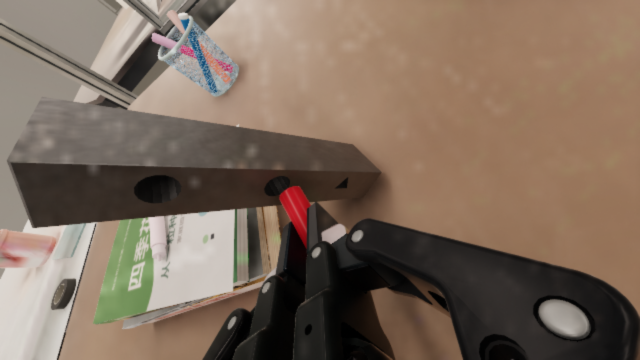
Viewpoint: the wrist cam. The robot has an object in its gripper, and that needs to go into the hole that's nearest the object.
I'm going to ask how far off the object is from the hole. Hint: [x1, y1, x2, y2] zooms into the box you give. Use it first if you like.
[230, 140, 330, 240]
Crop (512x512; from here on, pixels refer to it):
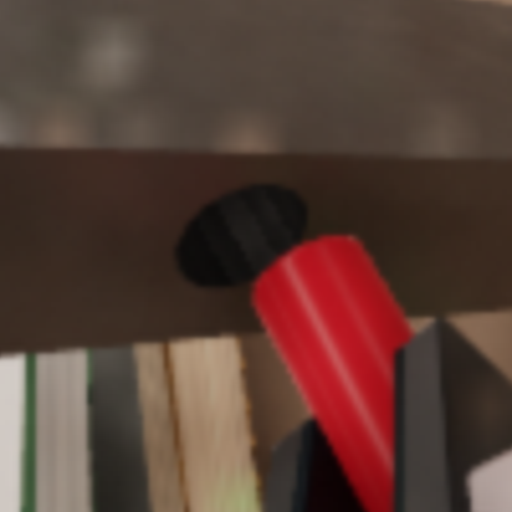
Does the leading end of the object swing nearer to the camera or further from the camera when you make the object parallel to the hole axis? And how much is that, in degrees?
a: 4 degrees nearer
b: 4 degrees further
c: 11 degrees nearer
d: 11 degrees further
d
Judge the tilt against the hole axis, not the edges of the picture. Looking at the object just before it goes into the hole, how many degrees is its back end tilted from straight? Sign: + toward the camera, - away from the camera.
-11°
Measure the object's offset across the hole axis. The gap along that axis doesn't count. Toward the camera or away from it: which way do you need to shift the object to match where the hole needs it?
Toward
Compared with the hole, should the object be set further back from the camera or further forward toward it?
Further forward
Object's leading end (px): (304, 268)
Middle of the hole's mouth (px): (243, 237)
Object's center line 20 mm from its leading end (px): (381, 404)
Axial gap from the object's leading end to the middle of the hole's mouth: 6.5 mm
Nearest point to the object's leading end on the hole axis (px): (263, 273)
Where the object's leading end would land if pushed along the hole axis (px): (283, 233)
